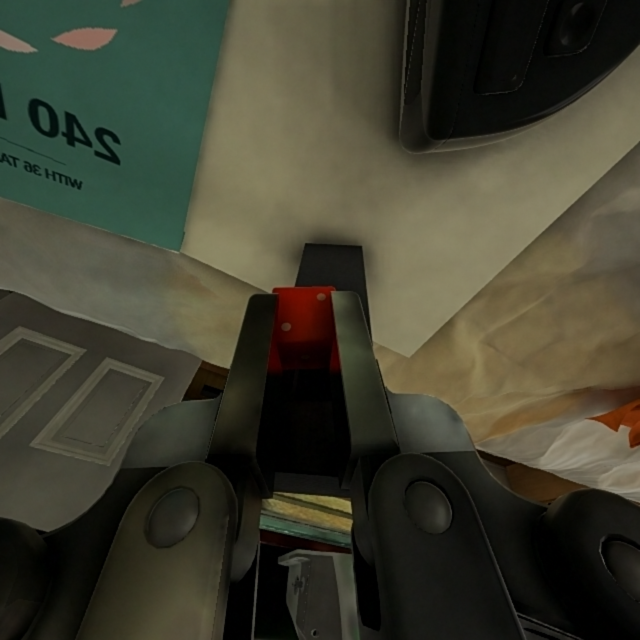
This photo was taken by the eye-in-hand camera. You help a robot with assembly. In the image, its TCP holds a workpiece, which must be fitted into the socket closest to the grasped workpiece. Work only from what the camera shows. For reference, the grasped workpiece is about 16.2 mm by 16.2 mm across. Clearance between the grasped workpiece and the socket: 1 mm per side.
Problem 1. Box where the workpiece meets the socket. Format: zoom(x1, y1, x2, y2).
zoom(160, 270, 350, 460)
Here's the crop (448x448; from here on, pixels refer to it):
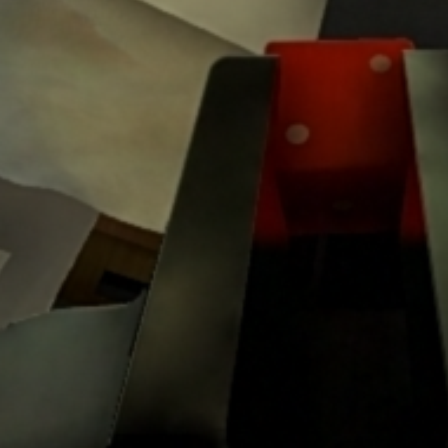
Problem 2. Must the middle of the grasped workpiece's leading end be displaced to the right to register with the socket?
Yes
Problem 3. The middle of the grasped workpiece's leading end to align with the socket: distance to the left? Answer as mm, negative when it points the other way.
-5.8
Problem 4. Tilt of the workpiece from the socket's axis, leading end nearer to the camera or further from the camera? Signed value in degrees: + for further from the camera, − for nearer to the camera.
14
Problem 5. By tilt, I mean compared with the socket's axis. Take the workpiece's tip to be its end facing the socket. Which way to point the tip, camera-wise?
Toward the camera.
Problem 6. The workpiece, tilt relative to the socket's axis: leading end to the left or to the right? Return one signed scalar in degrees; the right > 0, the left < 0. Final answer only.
-1
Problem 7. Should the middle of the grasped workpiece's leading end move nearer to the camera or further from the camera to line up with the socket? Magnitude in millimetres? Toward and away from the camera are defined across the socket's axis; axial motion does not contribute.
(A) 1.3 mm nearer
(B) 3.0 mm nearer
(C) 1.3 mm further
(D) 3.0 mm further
B
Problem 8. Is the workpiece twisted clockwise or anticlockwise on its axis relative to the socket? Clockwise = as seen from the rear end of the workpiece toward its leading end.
Anticlockwise
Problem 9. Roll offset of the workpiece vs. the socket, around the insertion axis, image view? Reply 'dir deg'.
ccw 7
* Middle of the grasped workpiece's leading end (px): (342, 174)
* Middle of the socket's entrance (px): (388, 245)
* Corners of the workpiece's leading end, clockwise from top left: (278, 120), (403, 118), (413, 234), (273, 238)
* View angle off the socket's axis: 37 deg
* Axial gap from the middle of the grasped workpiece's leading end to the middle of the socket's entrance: 9.8 mm
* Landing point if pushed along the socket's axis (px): (343, 225)
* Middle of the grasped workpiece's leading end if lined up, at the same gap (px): (390, 194)
